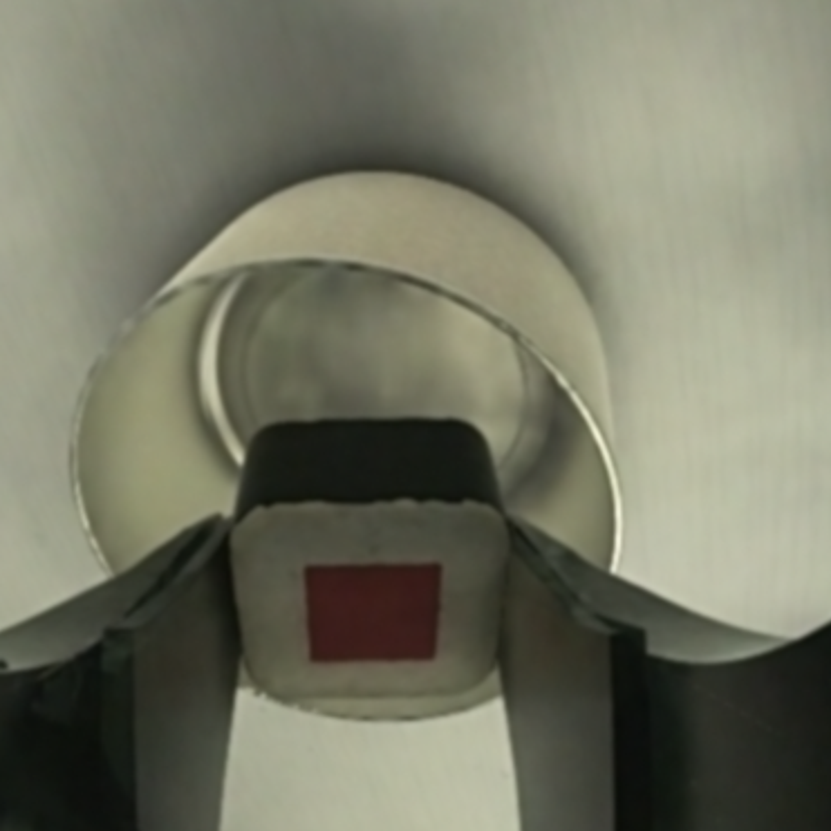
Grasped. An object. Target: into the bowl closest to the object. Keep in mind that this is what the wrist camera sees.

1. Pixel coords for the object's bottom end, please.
(367, 517)
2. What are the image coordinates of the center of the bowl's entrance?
(329, 535)
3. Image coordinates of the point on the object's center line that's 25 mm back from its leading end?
(370, 613)
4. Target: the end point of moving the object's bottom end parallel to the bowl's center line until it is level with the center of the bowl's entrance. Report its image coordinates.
(376, 489)
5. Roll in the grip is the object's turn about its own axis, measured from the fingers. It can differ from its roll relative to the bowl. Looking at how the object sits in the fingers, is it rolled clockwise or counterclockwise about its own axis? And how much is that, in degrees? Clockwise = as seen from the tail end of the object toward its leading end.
Clockwise, 1°
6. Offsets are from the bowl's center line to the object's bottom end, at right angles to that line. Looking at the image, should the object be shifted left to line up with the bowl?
Yes
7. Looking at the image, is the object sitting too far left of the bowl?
No
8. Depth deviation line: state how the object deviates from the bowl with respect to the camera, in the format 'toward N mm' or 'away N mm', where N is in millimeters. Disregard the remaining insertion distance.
toward 14.6 mm
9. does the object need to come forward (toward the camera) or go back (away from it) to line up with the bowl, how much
back, 14.6 mm
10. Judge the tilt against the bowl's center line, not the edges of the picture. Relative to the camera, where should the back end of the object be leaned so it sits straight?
Away from the camera
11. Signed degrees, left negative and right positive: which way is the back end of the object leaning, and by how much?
+11°
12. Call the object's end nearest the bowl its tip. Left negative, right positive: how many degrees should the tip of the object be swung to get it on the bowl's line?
11°
